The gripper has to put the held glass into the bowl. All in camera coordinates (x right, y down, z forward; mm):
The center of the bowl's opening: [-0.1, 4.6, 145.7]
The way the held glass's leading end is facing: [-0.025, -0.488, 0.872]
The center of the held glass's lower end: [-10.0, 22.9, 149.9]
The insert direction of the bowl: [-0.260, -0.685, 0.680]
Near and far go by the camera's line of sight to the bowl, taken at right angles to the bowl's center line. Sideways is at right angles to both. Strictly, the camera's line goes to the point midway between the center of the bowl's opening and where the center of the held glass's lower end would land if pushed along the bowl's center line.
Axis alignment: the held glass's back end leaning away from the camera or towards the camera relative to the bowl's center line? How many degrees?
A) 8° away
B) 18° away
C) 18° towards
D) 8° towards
C
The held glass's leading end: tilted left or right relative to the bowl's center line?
right
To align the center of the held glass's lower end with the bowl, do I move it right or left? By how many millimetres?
14.7 mm right
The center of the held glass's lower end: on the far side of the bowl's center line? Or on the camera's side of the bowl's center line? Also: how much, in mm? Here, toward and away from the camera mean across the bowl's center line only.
13.5 mm to the far side
